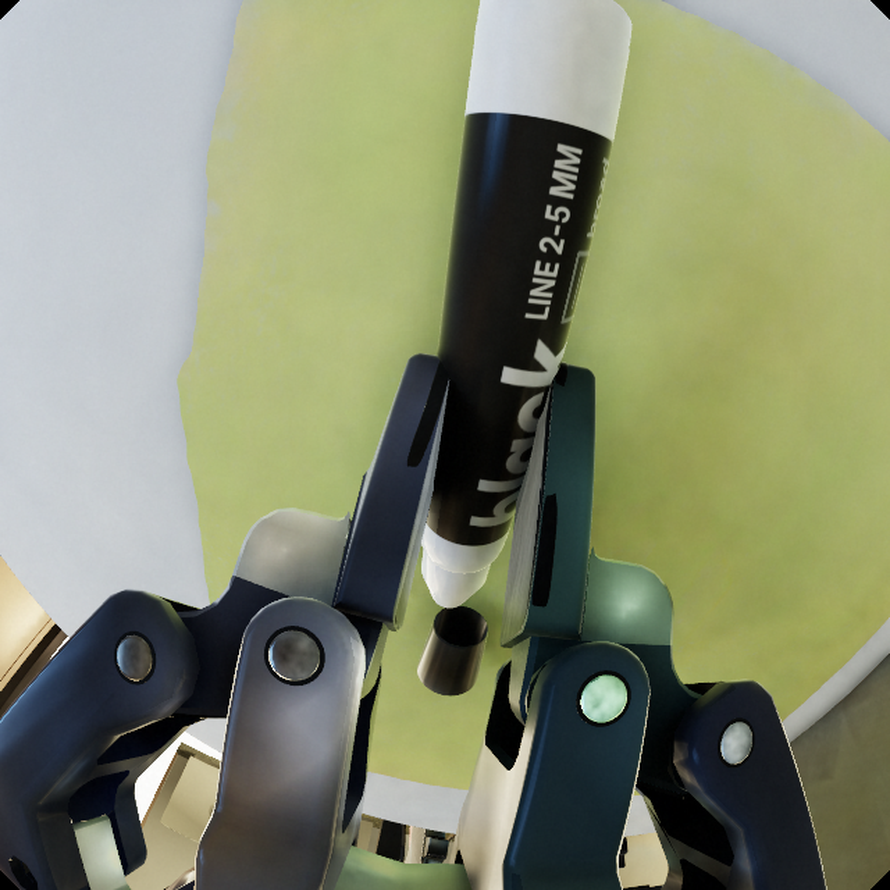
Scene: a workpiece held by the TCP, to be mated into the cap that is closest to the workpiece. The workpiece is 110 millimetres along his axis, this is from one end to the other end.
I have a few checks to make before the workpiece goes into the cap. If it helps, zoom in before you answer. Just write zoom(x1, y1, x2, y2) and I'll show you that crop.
zoom(210, 290, 620, 700)
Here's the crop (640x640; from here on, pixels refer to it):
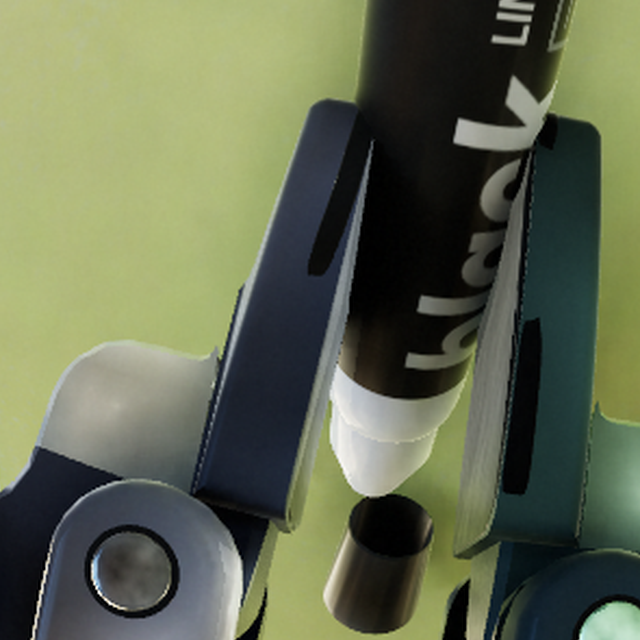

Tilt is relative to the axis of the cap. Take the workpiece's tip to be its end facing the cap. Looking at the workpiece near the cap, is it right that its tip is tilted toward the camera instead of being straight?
No

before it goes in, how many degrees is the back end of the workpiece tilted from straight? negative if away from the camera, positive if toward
+10°

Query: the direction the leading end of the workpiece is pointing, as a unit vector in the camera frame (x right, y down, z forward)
[-0.12, 0.80, 0.59]

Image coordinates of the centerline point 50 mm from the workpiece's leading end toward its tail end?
[433, 193]

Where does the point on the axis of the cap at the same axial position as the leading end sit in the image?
[411, 455]

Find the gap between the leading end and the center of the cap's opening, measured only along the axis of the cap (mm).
17.8 mm

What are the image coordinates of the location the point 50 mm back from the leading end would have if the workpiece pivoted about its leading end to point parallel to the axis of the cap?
[442, 158]

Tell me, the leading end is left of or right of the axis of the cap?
Left

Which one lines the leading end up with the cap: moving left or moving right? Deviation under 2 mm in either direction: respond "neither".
Right

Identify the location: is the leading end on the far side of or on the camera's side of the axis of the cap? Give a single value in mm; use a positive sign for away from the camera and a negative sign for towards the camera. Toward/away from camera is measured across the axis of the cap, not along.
-6.3

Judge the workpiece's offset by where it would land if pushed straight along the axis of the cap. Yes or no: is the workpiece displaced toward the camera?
Yes

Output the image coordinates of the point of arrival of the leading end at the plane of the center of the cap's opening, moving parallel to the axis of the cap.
[356, 544]

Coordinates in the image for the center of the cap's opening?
[391, 525]

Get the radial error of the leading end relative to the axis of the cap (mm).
8.1 mm
